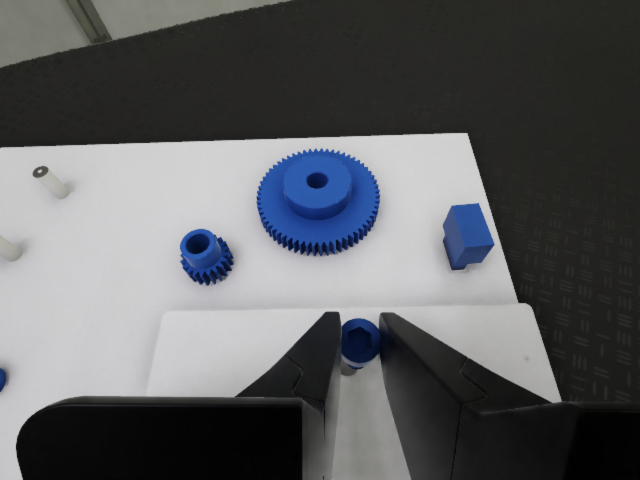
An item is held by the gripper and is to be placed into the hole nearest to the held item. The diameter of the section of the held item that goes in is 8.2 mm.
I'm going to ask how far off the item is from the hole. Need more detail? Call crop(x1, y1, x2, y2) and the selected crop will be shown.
crop(300, 310, 400, 410)
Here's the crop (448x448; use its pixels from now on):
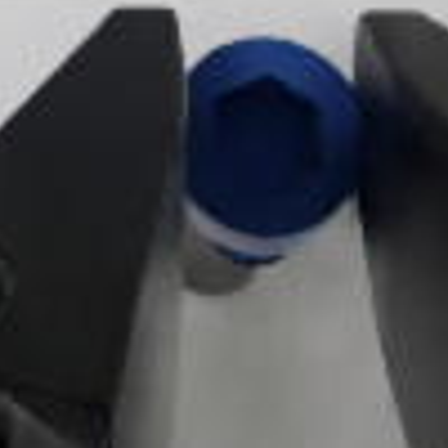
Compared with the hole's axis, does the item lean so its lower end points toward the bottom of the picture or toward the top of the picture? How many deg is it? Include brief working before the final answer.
Lower end at (253, 212)
20 mm back along its center line: (261, 159)
If it were straight, that would be at (267, 140)
The difference has a component of 18.6 px toward the bottom of the picture
At about 14.62 px/mm, that's 18.6 / 14.62 = 1.3 mm
Its top leans asin(1.3 / 20) = 4° that way, so its lower end points toward the top of the picture
Final answer: 4 deg up
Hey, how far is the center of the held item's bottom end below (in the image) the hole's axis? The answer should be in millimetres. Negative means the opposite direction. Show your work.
Lower end at (253, 212), hole at (210, 238)
Gap along the axis ≈ 9.8 mm
Pushed straight in, it lands at (247, 240)
Its miss has a component of 2.3 px toward the bottom of the picture
Scale that way ≈ 12.23 px/mm
Offset = 2.3 / 12.23 = 0.2 mm
Final answer: 0.2
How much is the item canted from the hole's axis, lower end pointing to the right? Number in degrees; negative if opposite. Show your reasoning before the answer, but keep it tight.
Lower end at (253, 212)
20 mm back along its center line: (261, 159)
If it were straight, that would be at (267, 140)
The difference has a component of 6.3 px to the left
At about 14.63 px/mm, that's 6.3 / 14.63 = 0.4 mm
Its top leans asin(0.4 / 20) = 1° that way, so its lower end points to the right
Final answer: 1
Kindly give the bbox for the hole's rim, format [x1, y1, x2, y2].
[157, 184, 264, 294]
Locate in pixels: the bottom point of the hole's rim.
(213, 294)
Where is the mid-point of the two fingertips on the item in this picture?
(244, 85)
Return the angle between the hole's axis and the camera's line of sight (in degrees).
13
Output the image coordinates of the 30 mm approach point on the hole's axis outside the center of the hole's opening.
(222, 137)
